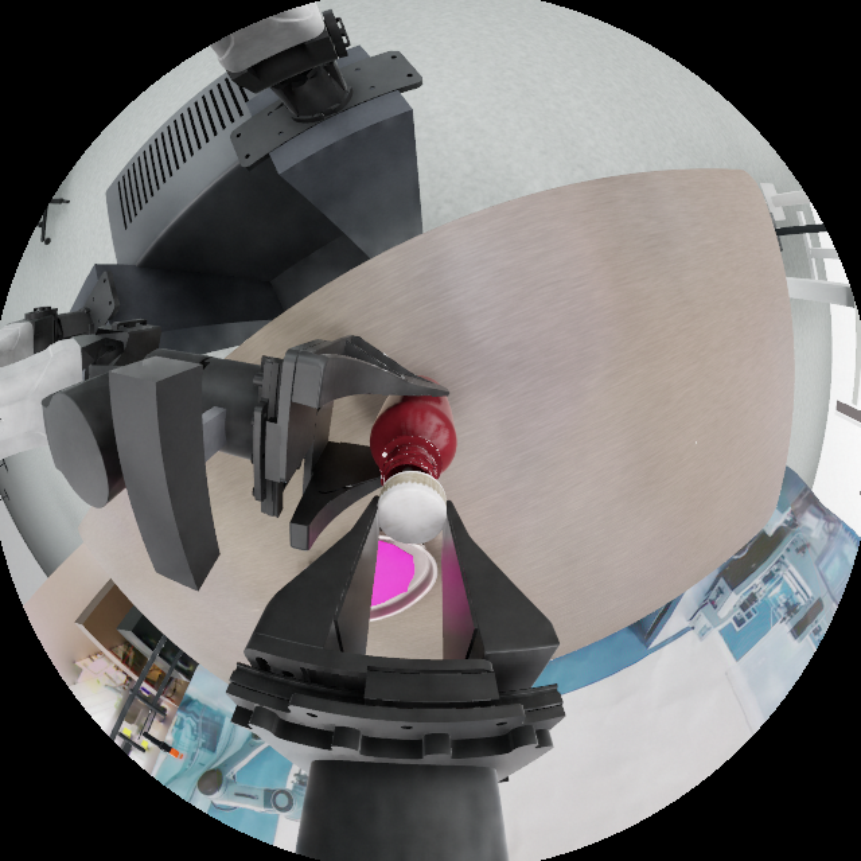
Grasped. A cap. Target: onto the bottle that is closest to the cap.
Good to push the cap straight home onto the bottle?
No. Shift the cap 3 mm left and 4 mm towards the camera. Then push it straight on.
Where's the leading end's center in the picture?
[412, 500]
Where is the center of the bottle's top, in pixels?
[407, 484]
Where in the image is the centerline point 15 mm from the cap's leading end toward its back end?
[410, 519]
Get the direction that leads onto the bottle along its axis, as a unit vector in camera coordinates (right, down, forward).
[0.00, -0.35, 0.94]
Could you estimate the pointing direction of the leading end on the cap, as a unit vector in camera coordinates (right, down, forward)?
[0.00, -0.33, 0.94]
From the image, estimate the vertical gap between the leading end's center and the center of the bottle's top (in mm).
6 mm
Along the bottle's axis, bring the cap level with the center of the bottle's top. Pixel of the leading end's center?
[413, 493]
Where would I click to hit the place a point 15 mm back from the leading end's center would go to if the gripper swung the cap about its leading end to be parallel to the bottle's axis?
[411, 519]
